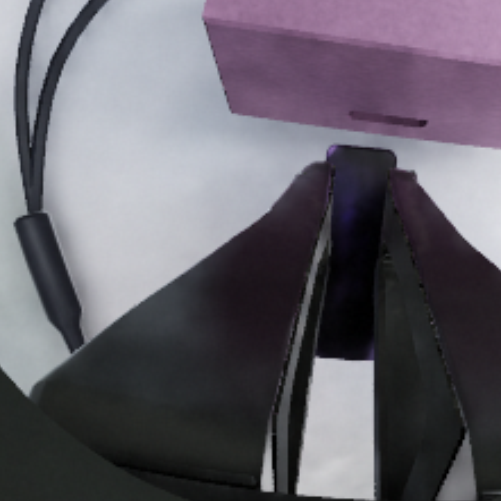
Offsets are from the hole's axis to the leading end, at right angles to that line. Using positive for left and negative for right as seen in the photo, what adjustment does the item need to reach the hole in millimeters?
-4 mm
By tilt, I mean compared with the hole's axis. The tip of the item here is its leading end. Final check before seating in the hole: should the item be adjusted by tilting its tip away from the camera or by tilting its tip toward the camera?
It should be adjusted by tilting its tip 9° away from the camera.
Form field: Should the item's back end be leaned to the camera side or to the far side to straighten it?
The back end should be leaned 9° to the camera side.
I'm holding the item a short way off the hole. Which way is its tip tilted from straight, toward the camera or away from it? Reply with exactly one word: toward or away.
toward
